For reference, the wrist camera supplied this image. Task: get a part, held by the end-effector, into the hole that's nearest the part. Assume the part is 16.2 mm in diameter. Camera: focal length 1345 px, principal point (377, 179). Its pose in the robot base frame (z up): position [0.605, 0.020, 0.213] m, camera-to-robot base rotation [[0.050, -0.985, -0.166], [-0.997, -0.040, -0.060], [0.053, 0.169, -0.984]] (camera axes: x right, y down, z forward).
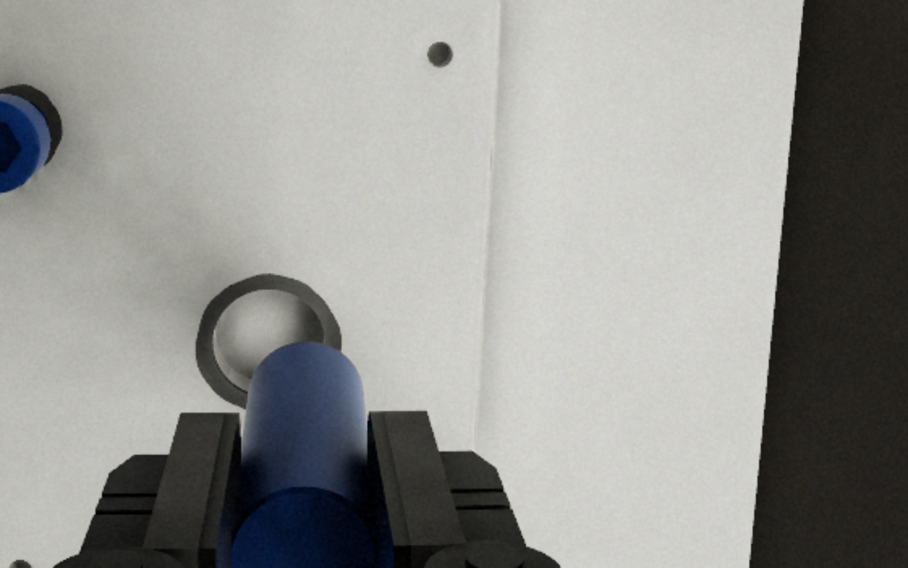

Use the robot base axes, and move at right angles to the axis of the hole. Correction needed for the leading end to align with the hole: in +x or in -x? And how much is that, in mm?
2.4 mm +x

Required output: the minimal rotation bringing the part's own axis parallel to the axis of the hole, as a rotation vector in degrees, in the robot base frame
[0, 2, 0]

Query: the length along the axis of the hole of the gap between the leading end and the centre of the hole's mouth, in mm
16.2

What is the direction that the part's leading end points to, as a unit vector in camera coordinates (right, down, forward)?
[-0.04, -0.20, 0.98]

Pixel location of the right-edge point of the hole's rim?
(325, 346)

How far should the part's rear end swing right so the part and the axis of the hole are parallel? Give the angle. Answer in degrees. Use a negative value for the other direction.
0

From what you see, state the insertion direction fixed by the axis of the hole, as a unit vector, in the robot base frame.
[0.00, 0.00, -1.00]

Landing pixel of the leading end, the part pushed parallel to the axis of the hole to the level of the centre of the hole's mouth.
(306, 360)

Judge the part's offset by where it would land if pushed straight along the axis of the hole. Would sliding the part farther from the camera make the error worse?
Yes

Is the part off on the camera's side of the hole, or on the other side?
the other side

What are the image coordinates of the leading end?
(306, 395)

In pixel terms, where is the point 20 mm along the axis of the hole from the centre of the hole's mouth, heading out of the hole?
(265, 386)

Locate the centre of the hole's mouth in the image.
(269, 344)

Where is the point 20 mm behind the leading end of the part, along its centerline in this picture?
(305, 451)

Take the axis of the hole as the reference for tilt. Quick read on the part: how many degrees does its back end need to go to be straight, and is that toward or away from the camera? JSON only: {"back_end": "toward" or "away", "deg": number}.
{"back_end": "toward", "deg": 2}

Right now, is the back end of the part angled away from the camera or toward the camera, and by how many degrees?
Away from the camera, 2 degrees

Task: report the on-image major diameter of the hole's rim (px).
113

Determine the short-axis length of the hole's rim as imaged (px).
107

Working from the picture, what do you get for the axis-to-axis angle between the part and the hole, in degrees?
2
